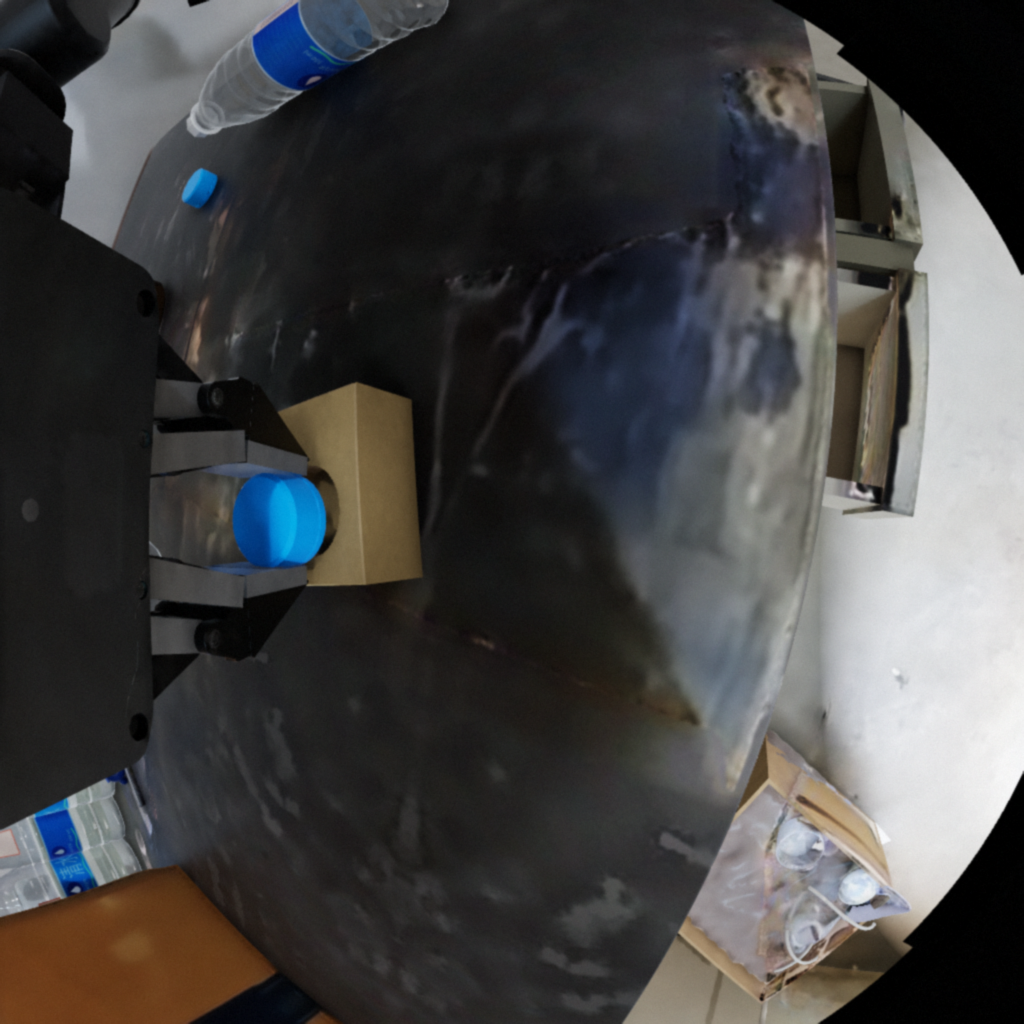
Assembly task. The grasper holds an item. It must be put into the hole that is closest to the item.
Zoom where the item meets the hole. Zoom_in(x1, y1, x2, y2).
zoom_in(210, 410, 420, 620)
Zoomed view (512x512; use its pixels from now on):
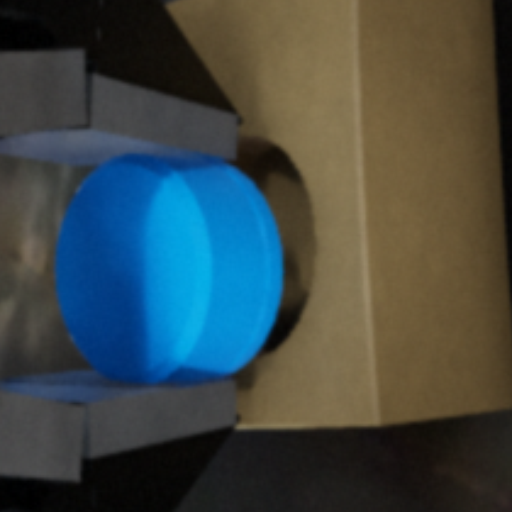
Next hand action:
Swing the item's back end 9° further from the camera, pivoting on its leading end. Move the item 3.0 mm toward the top of the picture. Then slide it straight in.
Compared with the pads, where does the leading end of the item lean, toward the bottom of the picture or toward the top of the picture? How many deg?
up, 1°
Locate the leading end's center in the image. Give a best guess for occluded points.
(202, 269)
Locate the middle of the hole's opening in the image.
(240, 248)
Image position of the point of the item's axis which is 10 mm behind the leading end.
(151, 269)
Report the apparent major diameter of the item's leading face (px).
219 px
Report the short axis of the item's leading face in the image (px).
156 px
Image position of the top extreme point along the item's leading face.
(204, 158)
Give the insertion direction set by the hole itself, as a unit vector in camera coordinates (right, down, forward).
[0.45, 0.02, 0.89]
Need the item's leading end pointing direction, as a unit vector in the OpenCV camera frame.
[0.31, 0.01, 0.95]
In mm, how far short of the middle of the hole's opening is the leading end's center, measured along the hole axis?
6.9 mm
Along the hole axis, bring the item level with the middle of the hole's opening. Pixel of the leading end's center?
(239, 269)
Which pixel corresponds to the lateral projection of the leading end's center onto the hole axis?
(202, 246)
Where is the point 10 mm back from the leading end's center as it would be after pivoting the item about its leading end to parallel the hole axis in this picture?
(143, 268)
